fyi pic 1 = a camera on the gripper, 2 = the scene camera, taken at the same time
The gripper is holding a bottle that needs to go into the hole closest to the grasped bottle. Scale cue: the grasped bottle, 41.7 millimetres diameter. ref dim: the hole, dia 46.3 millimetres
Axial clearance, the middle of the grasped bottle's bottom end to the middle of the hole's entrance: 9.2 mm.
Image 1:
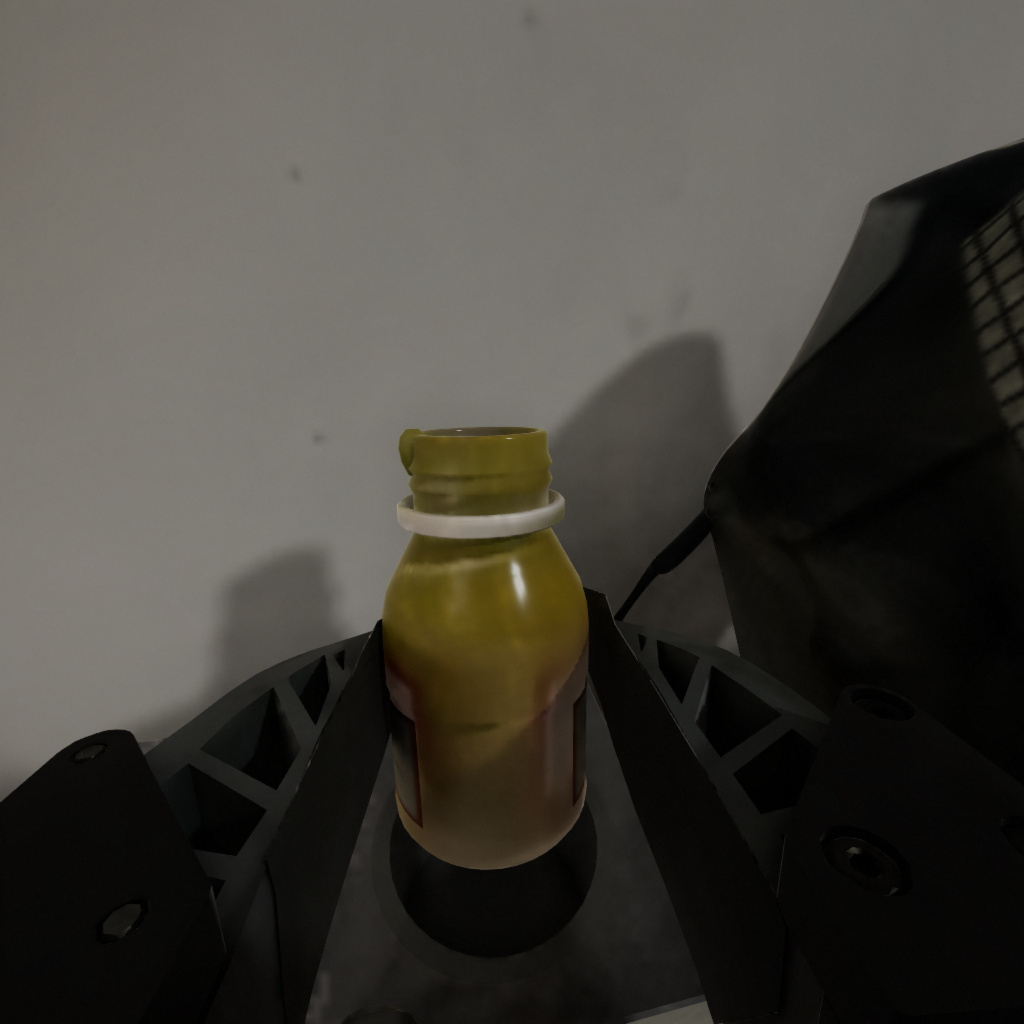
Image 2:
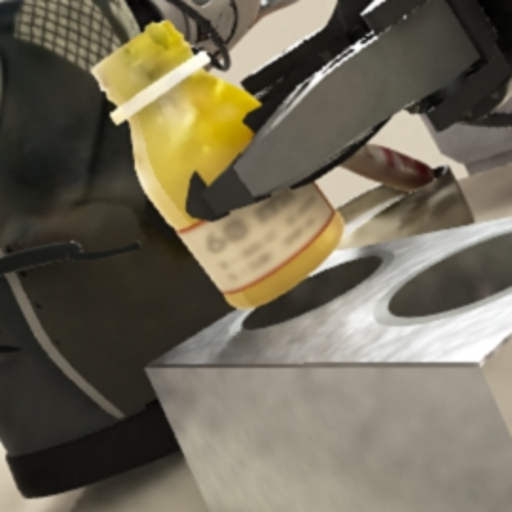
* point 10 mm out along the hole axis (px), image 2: (298,260)
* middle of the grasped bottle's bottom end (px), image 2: (292,267)
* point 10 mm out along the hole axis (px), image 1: (493,803)
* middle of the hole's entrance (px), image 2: (312,291)
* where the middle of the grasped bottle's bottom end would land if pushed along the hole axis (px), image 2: (305,295)
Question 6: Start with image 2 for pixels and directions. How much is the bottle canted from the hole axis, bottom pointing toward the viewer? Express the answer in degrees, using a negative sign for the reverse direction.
-6
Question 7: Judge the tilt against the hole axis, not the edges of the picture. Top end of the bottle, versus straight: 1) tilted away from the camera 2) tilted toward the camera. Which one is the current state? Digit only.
2
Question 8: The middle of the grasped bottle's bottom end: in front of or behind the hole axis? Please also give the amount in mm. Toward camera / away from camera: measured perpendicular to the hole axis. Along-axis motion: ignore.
in front, 1.4 mm
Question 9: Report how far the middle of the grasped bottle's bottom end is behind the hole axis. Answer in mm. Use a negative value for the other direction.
-1.4
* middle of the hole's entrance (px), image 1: (494,831)
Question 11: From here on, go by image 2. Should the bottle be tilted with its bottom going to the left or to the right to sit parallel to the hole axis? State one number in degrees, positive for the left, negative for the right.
11
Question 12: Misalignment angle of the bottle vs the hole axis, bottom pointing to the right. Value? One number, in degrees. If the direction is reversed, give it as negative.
11
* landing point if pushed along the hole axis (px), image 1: (492,819)
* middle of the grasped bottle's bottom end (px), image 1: (492,793)
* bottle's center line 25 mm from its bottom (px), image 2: (243,201)
